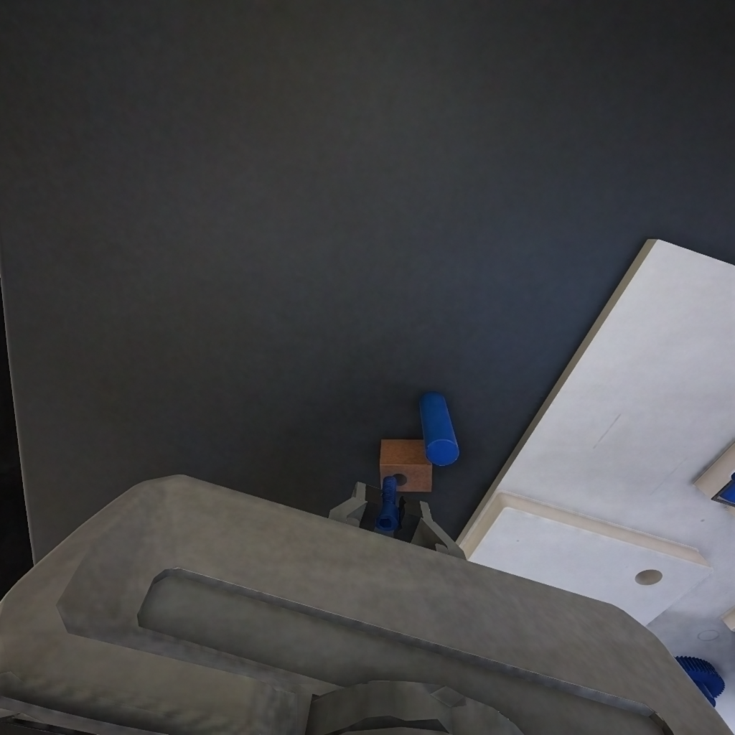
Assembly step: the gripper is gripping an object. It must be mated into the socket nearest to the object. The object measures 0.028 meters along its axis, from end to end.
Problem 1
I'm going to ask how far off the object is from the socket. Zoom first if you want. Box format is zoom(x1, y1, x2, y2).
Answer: zoom(340, 430, 440, 530)
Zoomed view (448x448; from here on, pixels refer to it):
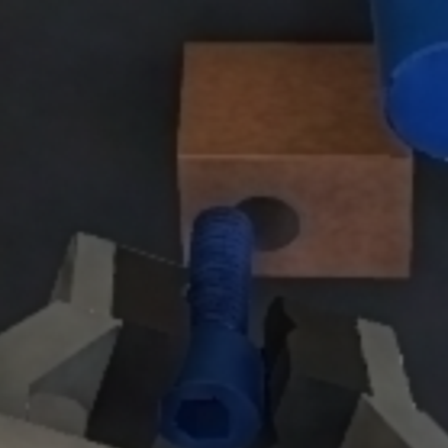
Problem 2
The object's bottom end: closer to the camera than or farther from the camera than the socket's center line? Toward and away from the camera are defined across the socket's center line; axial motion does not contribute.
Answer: Closer
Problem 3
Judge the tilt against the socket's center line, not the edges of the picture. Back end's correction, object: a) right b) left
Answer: a
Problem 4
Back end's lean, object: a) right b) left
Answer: b
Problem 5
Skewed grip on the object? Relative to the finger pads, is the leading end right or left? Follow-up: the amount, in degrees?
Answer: 0°
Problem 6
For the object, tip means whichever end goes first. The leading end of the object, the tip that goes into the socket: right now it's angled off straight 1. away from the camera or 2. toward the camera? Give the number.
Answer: 2
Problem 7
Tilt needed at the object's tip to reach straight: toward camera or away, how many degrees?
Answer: Away, 4°
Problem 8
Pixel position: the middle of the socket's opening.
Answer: (263, 224)
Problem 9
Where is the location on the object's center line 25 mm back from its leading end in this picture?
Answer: (212, 395)
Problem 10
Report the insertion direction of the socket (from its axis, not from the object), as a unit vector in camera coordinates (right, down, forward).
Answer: [0.09, -0.40, 0.91]
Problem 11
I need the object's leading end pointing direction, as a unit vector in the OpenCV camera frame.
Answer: [0.11, -0.46, 0.88]
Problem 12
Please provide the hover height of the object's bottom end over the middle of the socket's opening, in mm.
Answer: 6.8 mm
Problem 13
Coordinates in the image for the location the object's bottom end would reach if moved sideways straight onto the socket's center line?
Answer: (263, 261)
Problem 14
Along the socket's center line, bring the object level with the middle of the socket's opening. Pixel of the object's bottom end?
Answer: (224, 192)
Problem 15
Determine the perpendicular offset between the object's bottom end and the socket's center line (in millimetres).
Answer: 7.6 mm
